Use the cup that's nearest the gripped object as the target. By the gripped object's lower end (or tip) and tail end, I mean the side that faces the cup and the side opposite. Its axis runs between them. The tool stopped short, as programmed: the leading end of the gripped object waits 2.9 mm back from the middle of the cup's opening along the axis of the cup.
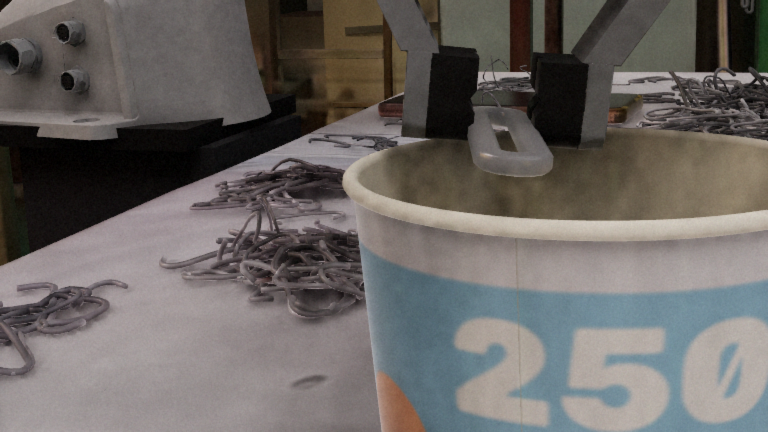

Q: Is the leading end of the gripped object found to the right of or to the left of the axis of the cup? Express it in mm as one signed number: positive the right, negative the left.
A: -16.9
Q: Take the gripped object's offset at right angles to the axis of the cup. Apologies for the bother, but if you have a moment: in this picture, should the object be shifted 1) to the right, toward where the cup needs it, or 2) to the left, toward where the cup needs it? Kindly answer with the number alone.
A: 1
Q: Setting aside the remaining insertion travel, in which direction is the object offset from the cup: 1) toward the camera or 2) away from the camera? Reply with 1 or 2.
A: 2
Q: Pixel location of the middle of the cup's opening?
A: x=590, y=165
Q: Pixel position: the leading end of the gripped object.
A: x=503, y=146
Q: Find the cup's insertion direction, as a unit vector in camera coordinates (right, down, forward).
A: [0.03, 0.97, 0.23]
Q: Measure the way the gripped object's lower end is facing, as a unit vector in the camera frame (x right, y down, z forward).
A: [-0.07, 0.97, 0.24]
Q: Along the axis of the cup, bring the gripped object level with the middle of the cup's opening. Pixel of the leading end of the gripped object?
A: x=503, y=161
